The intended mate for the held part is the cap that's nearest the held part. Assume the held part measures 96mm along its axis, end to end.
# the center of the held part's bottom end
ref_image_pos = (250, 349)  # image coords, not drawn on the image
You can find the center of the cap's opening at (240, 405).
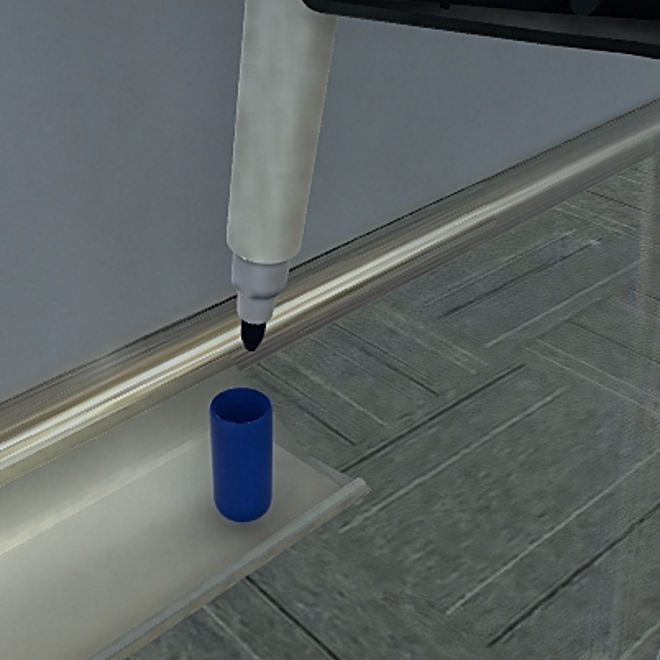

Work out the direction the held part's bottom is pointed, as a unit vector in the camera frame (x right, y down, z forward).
[-0.08, 0.75, 0.66]
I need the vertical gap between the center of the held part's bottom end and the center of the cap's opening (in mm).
11.9
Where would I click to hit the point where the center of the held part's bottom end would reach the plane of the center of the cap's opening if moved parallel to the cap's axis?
(250, 409)
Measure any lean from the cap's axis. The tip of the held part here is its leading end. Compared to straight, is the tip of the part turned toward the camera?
No
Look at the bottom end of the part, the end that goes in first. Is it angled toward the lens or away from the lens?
away
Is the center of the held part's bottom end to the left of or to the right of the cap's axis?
right
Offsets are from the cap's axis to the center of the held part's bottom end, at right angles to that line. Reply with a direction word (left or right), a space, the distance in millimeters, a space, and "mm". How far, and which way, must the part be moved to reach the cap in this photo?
left 1.6 mm
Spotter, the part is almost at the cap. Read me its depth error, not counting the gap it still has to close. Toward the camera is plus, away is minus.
+1.0 mm
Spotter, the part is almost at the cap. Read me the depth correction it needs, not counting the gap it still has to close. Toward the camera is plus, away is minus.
-1.0 mm
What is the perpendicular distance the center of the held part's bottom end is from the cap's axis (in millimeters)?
1.9
